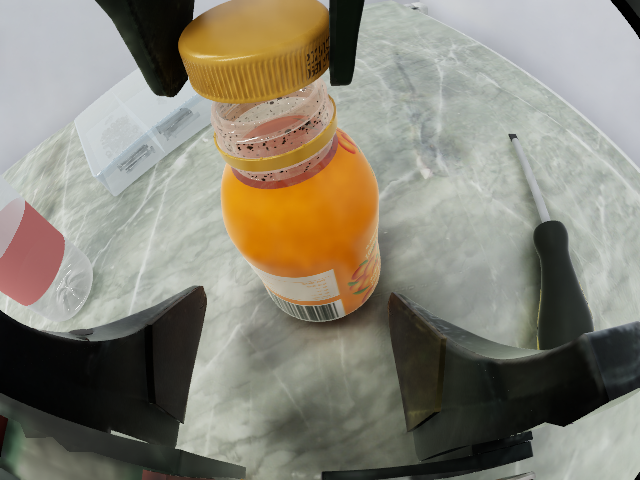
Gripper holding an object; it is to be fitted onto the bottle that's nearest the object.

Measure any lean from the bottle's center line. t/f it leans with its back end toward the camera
true

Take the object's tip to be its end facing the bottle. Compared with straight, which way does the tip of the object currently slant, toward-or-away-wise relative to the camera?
Away from the camera

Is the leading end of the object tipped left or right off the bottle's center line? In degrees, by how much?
4° left

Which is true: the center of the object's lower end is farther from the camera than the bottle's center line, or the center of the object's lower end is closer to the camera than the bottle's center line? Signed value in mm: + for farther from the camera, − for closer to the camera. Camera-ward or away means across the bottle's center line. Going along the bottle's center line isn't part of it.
-1.1

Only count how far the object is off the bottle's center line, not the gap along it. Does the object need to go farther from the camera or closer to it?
Farther from the camera, by 1.1 mm.
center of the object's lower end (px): (259, 57)
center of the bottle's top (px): (264, 90)
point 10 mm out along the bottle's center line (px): (255, 61)
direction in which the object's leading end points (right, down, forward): [0.04, 0.42, 0.90]
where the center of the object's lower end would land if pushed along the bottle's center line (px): (269, 90)
